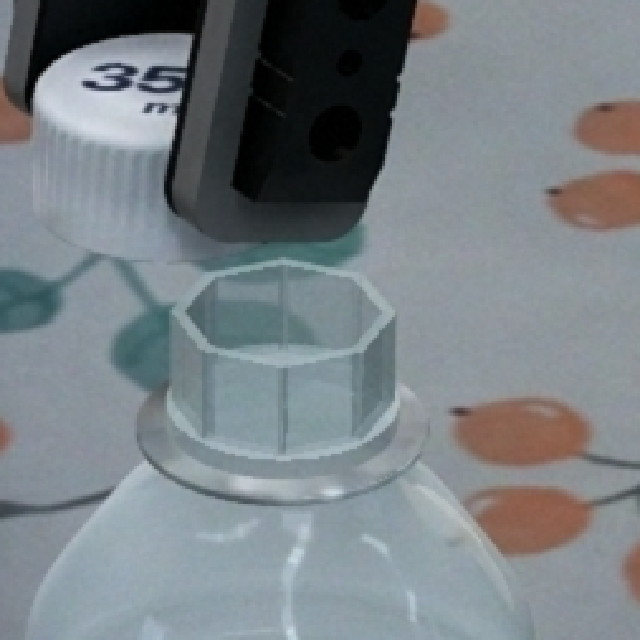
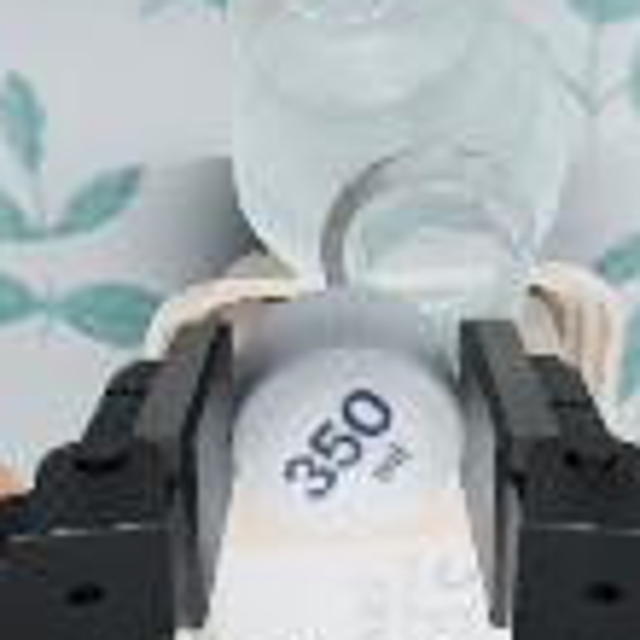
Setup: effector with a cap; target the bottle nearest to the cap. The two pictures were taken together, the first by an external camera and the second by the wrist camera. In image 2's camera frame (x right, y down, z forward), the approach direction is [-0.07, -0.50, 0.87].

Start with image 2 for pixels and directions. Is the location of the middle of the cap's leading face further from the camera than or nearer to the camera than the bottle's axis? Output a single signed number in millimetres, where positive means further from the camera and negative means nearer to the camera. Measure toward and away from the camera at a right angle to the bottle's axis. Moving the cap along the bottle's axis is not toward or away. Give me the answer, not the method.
3

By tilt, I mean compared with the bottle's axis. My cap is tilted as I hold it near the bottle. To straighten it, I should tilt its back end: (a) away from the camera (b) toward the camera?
a

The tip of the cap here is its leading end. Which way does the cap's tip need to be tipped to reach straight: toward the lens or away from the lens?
Toward the lens, by 2°.

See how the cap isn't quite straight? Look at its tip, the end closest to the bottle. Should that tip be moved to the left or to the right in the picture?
Left

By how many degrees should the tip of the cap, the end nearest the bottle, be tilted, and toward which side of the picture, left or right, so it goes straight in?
2° to the left

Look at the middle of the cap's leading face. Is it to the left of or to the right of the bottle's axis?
left
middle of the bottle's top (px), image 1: [283, 312]
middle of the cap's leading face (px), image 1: [168, 204]
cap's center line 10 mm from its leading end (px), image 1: [168, 122]
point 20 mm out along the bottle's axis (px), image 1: [284, 151]
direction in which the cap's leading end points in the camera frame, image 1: [-0.04, 0.89, 0.45]
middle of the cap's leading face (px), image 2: [342, 377]
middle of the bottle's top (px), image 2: [443, 301]
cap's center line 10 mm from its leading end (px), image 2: [346, 424]
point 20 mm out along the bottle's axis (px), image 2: [468, 391]
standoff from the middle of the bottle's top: 8 mm
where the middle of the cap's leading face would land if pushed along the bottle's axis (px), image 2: [338, 341]
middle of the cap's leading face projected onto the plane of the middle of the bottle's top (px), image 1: [169, 269]
